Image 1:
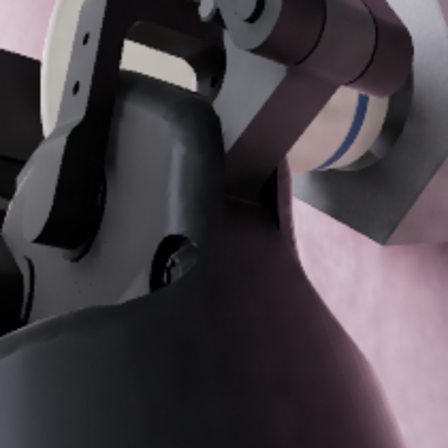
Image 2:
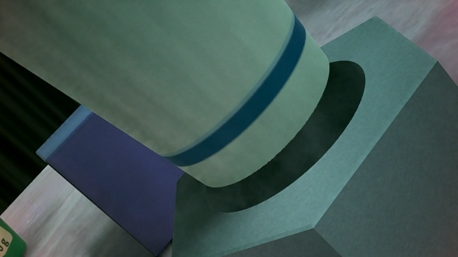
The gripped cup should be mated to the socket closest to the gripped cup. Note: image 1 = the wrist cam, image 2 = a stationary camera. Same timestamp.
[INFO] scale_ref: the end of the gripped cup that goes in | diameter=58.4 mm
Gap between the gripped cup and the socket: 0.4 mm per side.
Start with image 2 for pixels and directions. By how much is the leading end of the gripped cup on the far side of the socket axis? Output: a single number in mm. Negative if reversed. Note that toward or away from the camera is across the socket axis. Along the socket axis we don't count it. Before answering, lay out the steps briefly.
Image 2: leading end at [260, 116], socket at [280, 132]
Image 1: leading end at [322, 80], socket at [338, 71]
Let g be the gap along the axis, d the offset away from image 2's camera, and s the offset to the right in image 2
s ≈ -0.9 mm
In image 2 it looks 7.4 mm out along the axis: 0.92 g + 0.38 d = 7.4
In image 1 it looks 3.4 mm across the axis (down is positive): 0.89 d - 0.46 s = 3.4
Solving: g = 6.7 mm, d = 3.4 mm
Answer: 3.4
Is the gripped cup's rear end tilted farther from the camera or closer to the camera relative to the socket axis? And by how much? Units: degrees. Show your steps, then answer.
If it were straight, the gripped cup would be seen about 70° from end-on
It's seen about 67° from end-on
Its rear end leans 70 - 67 = 3° closer to the camera, so its leading end points farther from the camera
Answer: closer, 3°
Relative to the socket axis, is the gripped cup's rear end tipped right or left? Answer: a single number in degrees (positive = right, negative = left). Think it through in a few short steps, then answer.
Leading end at [260, 116]
30 mm back along its center line: [186, 48]
If it were straight, that would be at [190, 43]
The difference has a component of 6.0 px left
At about 3.62 px/mm, that's 6.0 / 3.62 = 1.7 mm
Its rear end leans asin(1.7 / 30) = 3° that way, so its leading end points right
Answer: -3
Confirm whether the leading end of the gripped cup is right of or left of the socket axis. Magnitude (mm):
left, 0.9 mm
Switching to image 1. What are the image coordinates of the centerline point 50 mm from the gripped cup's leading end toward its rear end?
[208, 65]
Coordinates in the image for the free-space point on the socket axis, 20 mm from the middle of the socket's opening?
[294, 66]
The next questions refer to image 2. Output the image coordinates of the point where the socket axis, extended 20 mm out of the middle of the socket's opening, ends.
[234, 84]
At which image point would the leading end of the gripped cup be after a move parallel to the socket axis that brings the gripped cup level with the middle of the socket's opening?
[274, 131]
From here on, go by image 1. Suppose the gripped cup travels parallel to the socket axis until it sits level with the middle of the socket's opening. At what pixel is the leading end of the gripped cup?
[336, 82]
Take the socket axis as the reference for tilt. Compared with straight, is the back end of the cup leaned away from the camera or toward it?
Toward the camera
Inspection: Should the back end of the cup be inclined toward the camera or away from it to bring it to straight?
The back end should be inclined 4° away from the camera.
